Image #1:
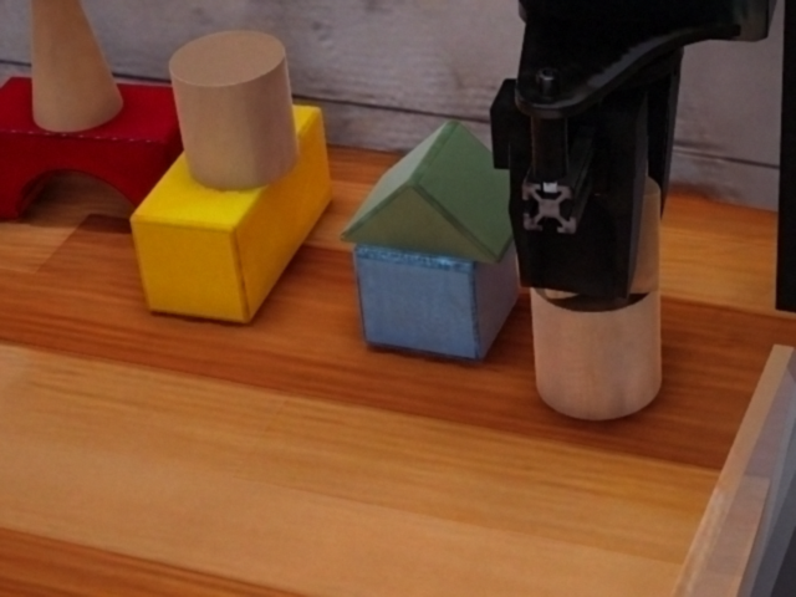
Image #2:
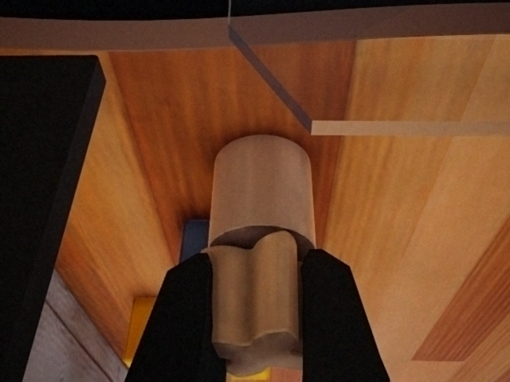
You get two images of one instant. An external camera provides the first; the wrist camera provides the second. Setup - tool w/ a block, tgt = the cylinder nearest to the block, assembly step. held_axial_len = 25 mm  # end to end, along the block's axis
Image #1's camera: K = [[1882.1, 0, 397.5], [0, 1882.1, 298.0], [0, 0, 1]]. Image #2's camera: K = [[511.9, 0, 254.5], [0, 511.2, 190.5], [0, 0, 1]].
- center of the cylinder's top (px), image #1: (594, 274)
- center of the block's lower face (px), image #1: (597, 265)
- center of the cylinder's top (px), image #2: (261, 255)
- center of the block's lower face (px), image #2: (261, 262)
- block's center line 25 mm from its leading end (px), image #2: (259, 356)
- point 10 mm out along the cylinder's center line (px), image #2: (261, 289)
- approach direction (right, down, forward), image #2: [0.02, -0.80, 0.59]
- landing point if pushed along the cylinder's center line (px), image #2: (261, 253)
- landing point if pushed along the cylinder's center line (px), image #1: (597, 274)

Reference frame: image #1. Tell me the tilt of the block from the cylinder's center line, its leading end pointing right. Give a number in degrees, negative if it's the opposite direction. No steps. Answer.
-1

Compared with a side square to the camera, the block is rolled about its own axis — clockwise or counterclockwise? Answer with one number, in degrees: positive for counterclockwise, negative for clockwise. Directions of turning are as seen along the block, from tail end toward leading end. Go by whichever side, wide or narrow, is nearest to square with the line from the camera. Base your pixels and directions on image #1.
+6

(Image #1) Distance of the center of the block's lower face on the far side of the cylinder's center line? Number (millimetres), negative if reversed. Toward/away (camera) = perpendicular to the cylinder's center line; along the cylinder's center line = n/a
-0.2

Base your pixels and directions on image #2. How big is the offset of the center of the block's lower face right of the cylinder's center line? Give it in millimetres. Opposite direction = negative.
0.0

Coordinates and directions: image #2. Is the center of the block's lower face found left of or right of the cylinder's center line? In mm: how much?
0.0 mm
